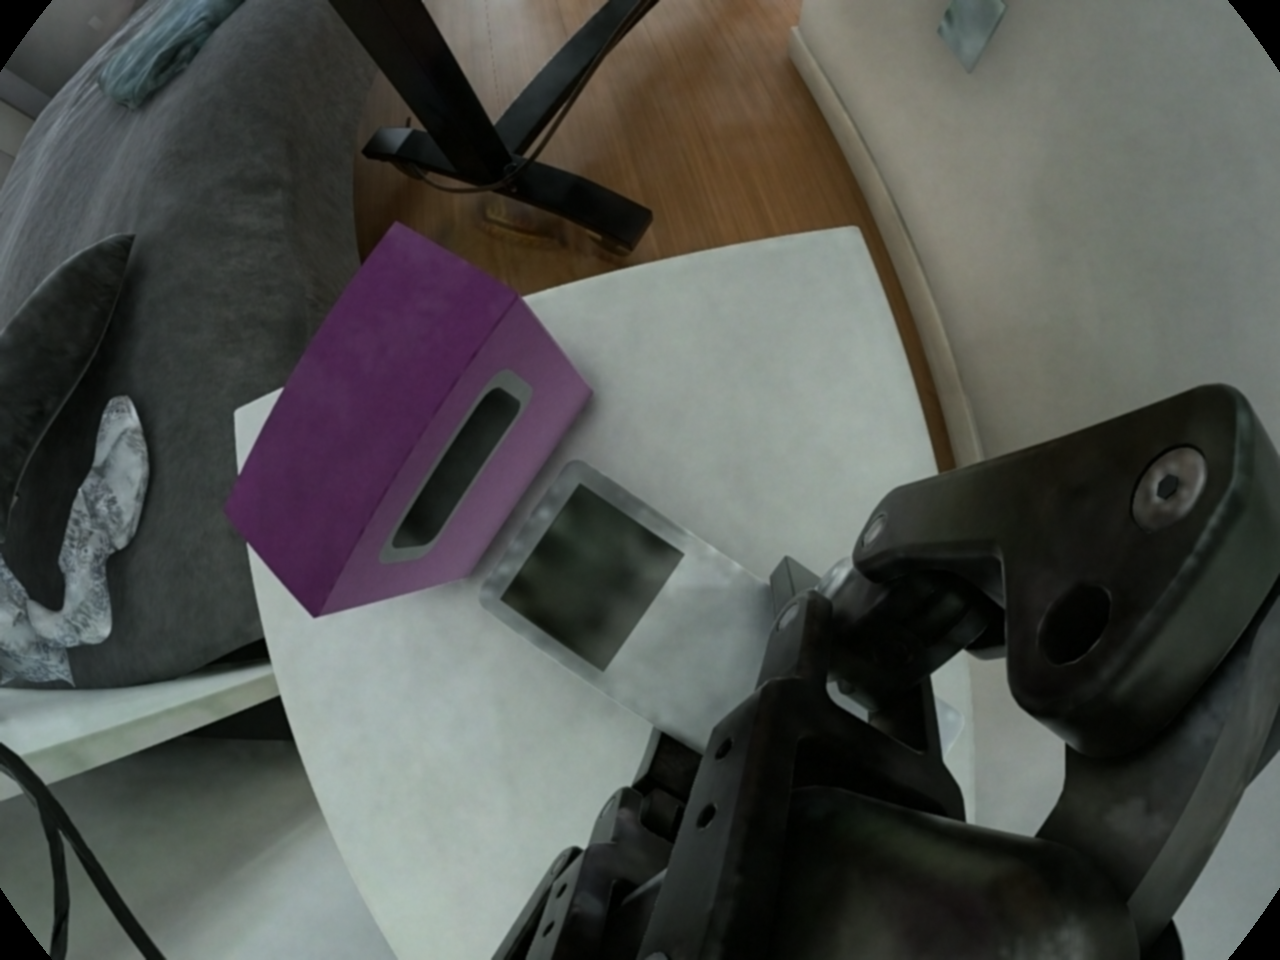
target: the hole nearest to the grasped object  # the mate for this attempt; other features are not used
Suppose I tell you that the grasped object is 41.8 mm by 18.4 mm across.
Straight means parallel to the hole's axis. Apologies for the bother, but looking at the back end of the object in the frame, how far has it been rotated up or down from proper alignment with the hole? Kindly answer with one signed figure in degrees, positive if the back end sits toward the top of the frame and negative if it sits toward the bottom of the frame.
+2°

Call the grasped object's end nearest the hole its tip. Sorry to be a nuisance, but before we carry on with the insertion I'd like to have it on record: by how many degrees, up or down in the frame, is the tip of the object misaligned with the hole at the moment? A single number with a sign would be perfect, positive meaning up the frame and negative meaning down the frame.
-2°
